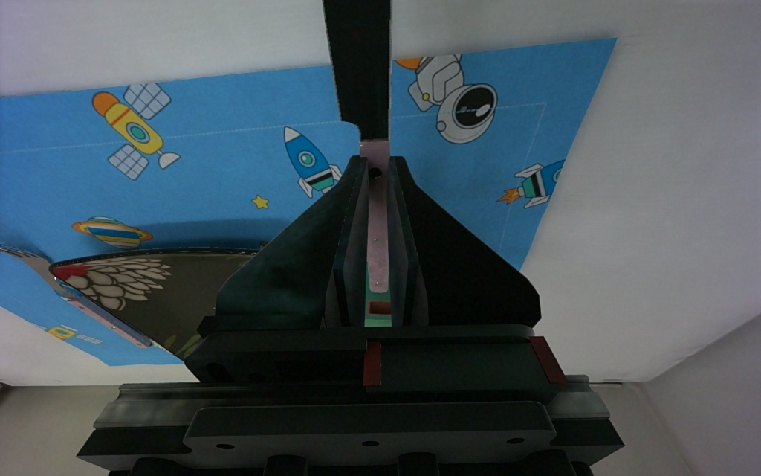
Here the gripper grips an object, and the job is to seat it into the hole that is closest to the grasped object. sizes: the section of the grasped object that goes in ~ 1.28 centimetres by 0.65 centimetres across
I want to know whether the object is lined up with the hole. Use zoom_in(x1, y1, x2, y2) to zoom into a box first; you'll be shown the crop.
zoom_in(330, 230, 430, 330)
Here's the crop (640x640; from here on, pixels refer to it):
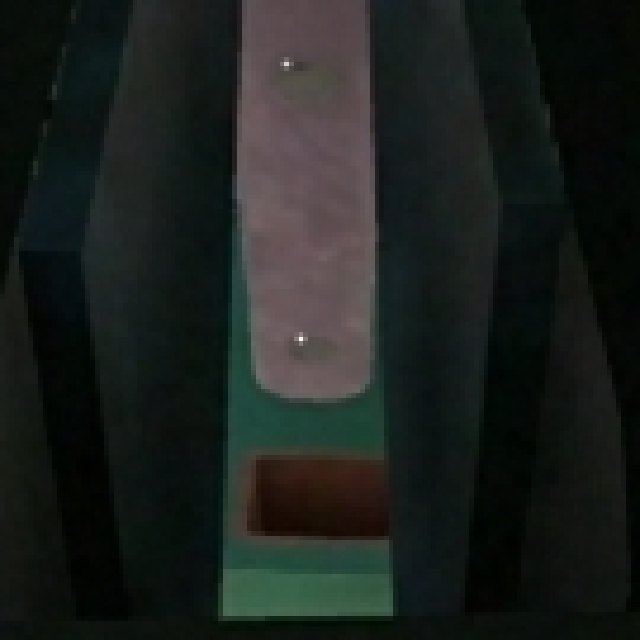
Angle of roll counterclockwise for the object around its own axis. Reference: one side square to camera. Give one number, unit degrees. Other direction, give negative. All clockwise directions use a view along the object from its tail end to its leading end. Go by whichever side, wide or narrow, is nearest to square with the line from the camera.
-4
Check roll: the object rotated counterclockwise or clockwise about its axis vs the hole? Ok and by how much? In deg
counterclockwise, 1 degree
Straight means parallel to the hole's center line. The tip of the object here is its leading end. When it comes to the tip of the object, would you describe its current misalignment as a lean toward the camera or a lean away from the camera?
Away
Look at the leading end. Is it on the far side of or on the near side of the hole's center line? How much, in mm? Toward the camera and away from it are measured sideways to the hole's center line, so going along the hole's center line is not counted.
far side, 1.6 mm
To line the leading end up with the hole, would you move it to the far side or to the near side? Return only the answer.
near side
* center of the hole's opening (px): (322, 497)
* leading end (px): (314, 376)
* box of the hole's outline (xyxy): [245, 455, 395, 540]
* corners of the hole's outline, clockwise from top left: (253, 455), (395, 460), (393, 540), (245, 535)
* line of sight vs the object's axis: 28 degrees
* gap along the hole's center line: 21.9 mm
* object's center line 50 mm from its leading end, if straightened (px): (300, 49)
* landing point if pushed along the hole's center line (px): (318, 485)
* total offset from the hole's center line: 1.6 mm
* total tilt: 8 degrees
